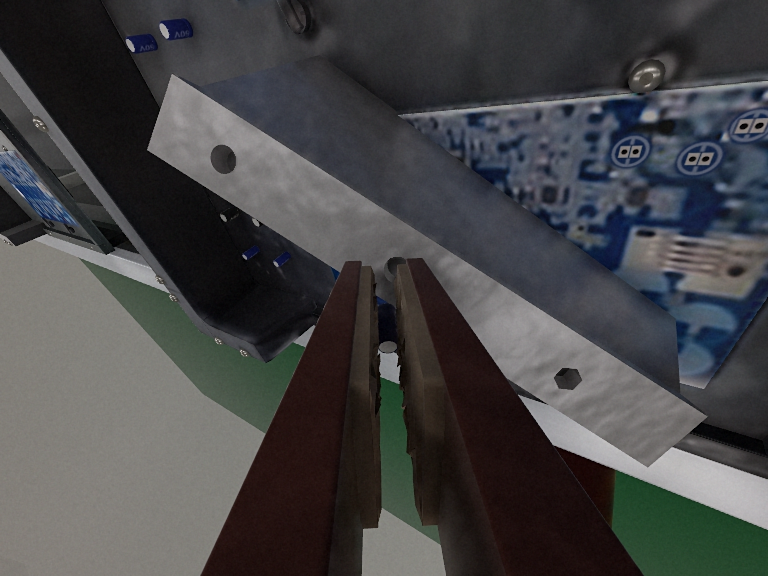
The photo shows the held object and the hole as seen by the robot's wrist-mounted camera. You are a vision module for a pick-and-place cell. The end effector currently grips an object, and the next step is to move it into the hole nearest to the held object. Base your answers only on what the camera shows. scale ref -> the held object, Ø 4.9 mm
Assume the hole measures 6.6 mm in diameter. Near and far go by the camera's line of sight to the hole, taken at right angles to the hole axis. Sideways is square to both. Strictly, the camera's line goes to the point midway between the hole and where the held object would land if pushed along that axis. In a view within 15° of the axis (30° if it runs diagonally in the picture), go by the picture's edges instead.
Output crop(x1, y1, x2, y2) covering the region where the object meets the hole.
crop(320, 240, 460, 380)
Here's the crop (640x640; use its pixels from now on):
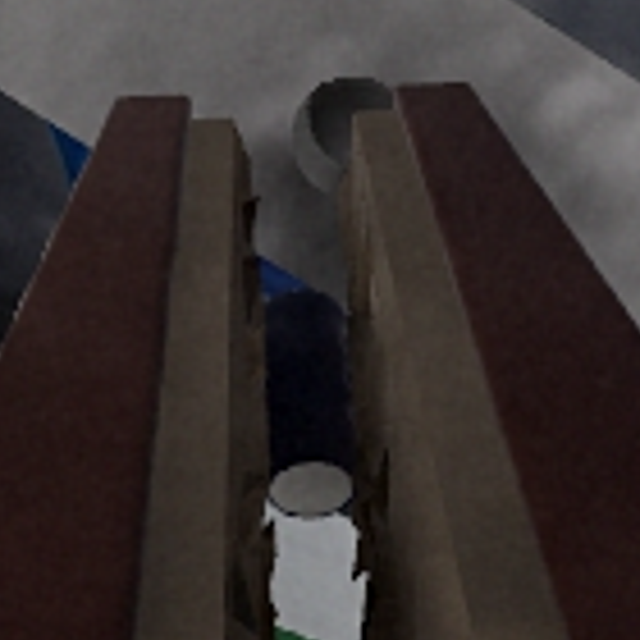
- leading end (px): (300, 317)
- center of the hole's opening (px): (353, 138)
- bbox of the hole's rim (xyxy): [291, 76, 416, 199]
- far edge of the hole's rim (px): (327, 194)
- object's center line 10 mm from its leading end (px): (310, 473)
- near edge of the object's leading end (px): (323, 284)
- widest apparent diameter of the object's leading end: 99 px
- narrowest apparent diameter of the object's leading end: 70 px
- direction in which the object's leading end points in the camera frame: [-0.04, -0.65, 0.75]
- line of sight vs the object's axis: 44.8°
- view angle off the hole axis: 13.2°
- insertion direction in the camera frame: [0.14, -0.26, 0.96]
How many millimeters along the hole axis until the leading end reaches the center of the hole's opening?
Unclear when looking along the axis: probably 0 to 7 mm. A look from the side would help.
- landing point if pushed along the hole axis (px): (316, 282)
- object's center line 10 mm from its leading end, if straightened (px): (269, 390)
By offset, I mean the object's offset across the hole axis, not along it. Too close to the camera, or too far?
Too far.
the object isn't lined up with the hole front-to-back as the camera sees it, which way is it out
back, away from the camera
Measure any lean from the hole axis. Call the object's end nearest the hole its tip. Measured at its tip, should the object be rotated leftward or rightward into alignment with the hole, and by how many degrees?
Rightward, 19.3°
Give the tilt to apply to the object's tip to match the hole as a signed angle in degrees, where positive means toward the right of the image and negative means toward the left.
+19.3°
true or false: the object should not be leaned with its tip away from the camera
false
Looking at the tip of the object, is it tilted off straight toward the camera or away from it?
Toward
